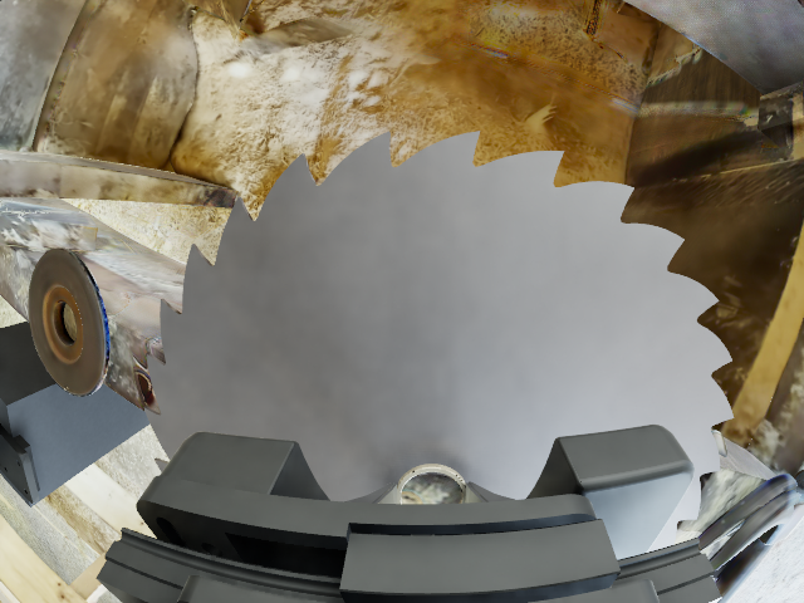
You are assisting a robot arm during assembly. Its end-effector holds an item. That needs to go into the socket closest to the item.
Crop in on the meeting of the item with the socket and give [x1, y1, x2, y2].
[350, 410, 490, 550]
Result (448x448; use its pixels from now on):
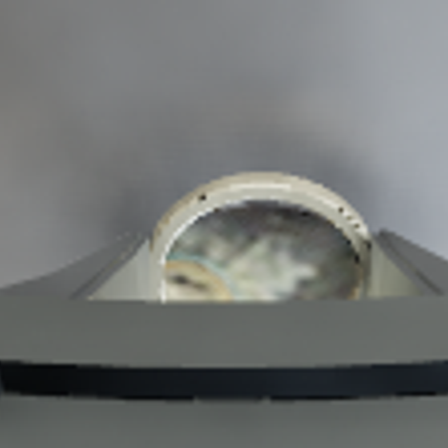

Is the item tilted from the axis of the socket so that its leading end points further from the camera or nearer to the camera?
Further

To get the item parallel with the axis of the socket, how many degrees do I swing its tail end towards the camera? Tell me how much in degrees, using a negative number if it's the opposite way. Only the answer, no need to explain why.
-5

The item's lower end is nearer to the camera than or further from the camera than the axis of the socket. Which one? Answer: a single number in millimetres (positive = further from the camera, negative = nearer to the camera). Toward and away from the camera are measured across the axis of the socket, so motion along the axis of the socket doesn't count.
-8

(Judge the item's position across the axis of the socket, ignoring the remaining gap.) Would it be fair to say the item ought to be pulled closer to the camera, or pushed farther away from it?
pushed

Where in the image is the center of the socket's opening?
(262, 290)

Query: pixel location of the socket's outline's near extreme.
(267, 204)

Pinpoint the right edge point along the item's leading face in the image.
(374, 270)

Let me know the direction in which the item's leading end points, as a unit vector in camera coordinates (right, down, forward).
[0.07, -0.07, 0.99]

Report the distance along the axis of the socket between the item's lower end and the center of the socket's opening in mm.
5 mm

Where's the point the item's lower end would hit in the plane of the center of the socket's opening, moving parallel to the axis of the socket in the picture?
(261, 246)

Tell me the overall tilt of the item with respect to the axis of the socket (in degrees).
6°
